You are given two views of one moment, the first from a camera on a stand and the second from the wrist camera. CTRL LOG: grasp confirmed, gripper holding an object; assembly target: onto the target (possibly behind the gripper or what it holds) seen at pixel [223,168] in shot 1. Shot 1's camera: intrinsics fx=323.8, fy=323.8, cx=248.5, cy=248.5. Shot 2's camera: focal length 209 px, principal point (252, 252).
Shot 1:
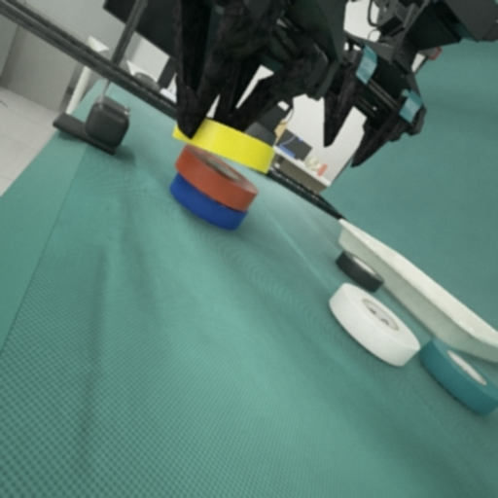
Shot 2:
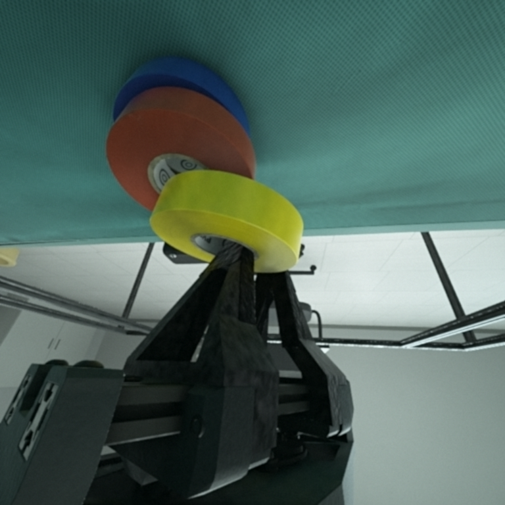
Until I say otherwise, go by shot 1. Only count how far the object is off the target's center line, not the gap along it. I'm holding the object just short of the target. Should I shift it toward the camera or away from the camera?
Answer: I should shift it away from the camera.
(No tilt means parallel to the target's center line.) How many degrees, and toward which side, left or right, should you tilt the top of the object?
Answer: 12.1 degrees, right
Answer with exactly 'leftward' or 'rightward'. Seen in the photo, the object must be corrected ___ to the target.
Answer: rightward
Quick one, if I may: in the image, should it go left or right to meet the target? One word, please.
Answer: right
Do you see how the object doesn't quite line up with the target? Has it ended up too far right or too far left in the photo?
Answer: It's ended up too far left.
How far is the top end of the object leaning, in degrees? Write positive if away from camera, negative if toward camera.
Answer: +6.9°
